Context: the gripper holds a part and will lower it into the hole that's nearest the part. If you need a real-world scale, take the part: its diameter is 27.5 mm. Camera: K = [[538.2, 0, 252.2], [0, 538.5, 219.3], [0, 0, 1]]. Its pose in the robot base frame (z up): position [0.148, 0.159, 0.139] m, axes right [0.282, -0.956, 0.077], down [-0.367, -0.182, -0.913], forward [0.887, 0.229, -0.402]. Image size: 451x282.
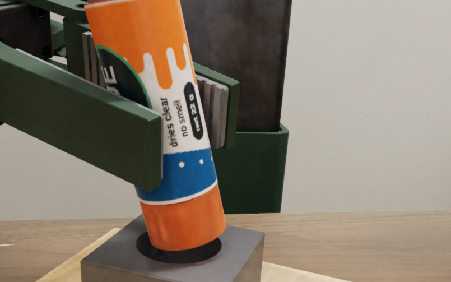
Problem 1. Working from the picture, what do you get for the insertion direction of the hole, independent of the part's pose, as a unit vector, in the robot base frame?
[0.00, 0.00, -1.00]

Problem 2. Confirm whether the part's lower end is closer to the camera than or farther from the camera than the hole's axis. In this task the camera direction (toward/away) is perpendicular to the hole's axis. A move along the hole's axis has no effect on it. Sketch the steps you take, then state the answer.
Bottom at (188, 232), hole at (179, 243)
Gap along the axis ≈ 5.5 mm
Pushed straight in, it lands at (188, 246)
Its miss has a component of 2.9 px closer to the camera
Scale that way ≈ 1.26 px/mm
Offset = 2.9 / 1.26 = 2.3 mm
Answer: Closer

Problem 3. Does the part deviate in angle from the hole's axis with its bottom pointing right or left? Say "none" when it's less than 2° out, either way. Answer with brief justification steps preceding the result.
Bottom at (188, 232)
50 mm back along its center line: (154, 91)
If it were straight, that would be at (193, 89)
The difference has a component of 39.3 px left
At about 3.21 px/mm, that's 39.3 / 3.21 = 12.2 mm
Its tail end leans asin(12.2 / 50) = 14° that way, so its bottom points right
Answer: Right

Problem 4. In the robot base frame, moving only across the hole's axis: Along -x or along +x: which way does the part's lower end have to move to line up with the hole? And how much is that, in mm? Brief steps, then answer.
Move right ≈ -3.3 mm, along [0.38, -0.92, 0.00]
Move farther from the camera ≈ 2.3 mm, along [0.92, 0.38, 0.00]
x: -3.3 × 0.38 + 2.3 × 0.92 = 0.9 mm
Answer: +x, 0.9 mm
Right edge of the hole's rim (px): (221, 244)
